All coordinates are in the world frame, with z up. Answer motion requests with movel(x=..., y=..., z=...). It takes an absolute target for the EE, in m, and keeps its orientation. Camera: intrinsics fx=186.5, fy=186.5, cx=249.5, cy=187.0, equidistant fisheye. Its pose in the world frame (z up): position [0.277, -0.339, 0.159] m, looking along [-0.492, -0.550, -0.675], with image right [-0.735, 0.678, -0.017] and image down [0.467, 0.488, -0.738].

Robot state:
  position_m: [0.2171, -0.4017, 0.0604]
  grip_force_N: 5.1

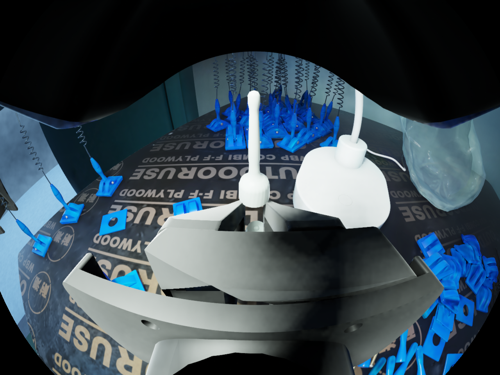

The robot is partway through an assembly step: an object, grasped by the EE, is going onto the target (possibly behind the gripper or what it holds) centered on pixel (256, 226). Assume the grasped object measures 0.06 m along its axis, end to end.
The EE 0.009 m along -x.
movel(x=0.2081, y=-0.4017, z=0.0604)

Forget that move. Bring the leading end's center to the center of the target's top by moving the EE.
movel(x=0.2173, y=-0.3991, z=0.0324)
